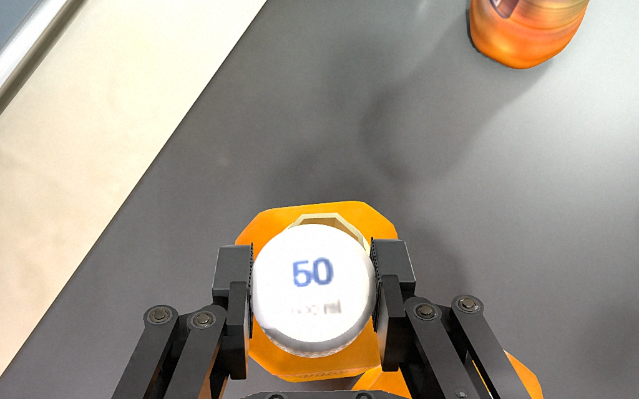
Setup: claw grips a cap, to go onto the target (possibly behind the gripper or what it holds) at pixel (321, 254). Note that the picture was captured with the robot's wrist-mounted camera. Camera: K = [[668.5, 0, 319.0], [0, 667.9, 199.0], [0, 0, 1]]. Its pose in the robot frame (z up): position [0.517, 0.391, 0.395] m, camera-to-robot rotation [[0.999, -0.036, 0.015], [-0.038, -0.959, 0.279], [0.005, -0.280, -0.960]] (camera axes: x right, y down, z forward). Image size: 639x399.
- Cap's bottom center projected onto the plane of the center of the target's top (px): (312, 300)

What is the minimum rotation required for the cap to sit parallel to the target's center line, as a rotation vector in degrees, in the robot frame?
[0, -1, 0]
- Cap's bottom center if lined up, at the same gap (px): (321, 250)

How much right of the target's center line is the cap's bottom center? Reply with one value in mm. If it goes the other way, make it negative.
-2.5

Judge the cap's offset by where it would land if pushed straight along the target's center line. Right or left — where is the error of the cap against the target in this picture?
Left
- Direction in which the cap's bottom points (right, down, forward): [-0.02, 0.29, 0.96]

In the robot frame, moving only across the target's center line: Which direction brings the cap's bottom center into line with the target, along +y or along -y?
+y

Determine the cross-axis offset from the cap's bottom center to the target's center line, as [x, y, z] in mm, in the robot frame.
[3.0, 13.0, 0.0]

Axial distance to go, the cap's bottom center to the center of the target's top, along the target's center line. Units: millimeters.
Unclear from nearly end-on: probably 0 to 20 mm. A side view would help.
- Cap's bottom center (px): (312, 297)
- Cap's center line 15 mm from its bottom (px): (312, 288)

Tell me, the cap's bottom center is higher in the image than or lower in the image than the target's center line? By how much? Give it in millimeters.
13.1 mm lower

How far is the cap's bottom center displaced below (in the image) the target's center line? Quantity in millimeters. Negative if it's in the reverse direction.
13.1

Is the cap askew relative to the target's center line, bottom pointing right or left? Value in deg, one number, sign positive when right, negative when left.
-1

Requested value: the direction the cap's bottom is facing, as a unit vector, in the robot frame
[-0.01, -0.01, -1.00]
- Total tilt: 1°
